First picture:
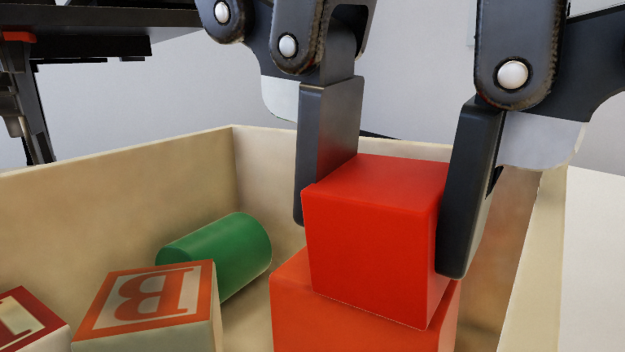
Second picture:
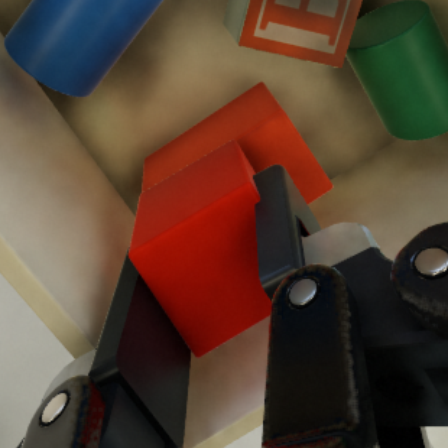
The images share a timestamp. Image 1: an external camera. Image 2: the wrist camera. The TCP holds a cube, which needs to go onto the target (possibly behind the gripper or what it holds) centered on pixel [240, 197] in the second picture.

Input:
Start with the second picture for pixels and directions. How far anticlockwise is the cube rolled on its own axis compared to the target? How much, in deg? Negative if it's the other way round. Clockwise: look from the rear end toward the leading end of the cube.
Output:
-4
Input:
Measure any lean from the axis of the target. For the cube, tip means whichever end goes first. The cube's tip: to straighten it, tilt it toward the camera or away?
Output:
Toward, by 6°.
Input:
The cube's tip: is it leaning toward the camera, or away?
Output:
away
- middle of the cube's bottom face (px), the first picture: (387, 277)
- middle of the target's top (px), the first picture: (365, 270)
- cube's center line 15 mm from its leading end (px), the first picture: (385, 227)
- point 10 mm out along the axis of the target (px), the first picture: (366, 238)
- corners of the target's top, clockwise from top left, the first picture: (266, 274), (318, 233), (463, 267), (440, 329)
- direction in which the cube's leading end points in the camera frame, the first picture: [0.10, 0.92, 0.37]
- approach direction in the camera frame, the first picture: [0.03, 0.95, 0.30]
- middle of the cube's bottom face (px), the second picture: (213, 208)
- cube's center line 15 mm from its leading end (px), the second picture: (217, 237)
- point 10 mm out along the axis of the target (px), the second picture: (247, 218)
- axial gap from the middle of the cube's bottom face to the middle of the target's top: 1.8 mm
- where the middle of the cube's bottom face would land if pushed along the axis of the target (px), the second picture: (212, 204)
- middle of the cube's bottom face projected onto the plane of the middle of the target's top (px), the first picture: (387, 283)
